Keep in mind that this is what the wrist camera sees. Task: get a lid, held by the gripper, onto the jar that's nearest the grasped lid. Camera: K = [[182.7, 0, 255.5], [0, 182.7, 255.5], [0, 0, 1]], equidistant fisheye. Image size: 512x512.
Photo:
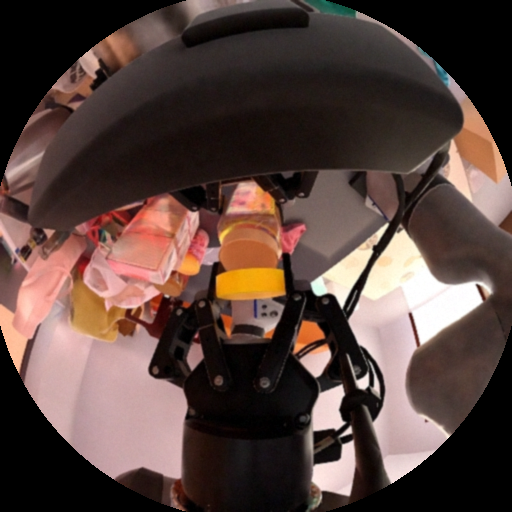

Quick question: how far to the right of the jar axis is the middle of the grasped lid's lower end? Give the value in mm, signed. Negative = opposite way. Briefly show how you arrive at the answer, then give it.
Leading end at [251, 277], jar at [248, 261]
Gap along the axis ≈ 17.4 mm
Pushed straight on, it lands at [253, 261]
Its miss has a component of 5.5 px to the right
Scale that way ≈ 1.13 px/mm
Offset = 5.5 / 1.13 = 4.9 mm
Answer: 4.9
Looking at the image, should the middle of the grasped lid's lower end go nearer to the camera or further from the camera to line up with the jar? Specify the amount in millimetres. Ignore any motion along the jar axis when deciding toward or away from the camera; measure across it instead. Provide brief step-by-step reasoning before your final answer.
Leading end at [251, 277], jar at [248, 261]
Gap along the axis ≈ 17.4 mm
Pushed straight on, it lands at [253, 261]
Its miss has a component of 0.6 px nearer to the camera
Scale that way ≈ 0.73 px/mm
Offset = 0.6 / 0.73 = 0.8 mm
Answer: further, 0.8 mm
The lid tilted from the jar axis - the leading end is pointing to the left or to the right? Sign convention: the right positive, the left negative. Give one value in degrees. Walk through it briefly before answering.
Leading end at [251, 277]
10 mm back along its center line: [252, 289]
If it were straight, that would be at [250, 287]
The difference has a component of 2.2 px to the right
At about 1.25 px/mm, that's 2.2 / 1.25 = 1.8 mm
Its rear end leans asin(1.8 / 10) = 10° that way, so its leading end points to the left
Answer: -10
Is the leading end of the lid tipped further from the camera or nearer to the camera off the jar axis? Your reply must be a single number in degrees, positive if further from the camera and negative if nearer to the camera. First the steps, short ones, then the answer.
Leading end at [251, 277]
10 mm back along its center line: [252, 289]
If it were straight, that would be at [250, 287]
The difference has a component of 2.5 px further from the camera
At about 0.65 px/mm, that's 2.5 / 0.65 = 3.8 mm
Its rear end leans asin(3.8 / 10) = 22° that way, so its leading end points nearer to the camera
Answer: -22
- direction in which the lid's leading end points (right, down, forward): [-0.07, -0.95, 0.31]
